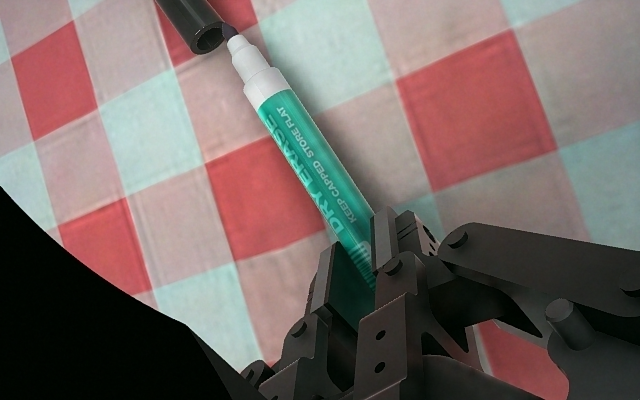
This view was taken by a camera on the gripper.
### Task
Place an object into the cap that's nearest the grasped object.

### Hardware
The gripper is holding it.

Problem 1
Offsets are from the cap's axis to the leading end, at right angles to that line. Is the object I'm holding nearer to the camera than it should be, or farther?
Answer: It's nearer than it should be.
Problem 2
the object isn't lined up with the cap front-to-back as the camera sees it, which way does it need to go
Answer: back, away from the camera
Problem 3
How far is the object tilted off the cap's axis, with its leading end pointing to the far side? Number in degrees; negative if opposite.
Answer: -1
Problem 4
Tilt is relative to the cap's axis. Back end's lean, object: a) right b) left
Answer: b
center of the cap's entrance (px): x=209, y=39
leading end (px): x=223, y=23
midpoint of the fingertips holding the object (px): x=373, y=259
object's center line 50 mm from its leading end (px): x=296, y=134
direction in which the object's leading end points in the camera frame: [-0.53, -0.83, 0.18]
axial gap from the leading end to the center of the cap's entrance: 0.9 mm
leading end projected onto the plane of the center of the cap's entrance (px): x=222, y=21
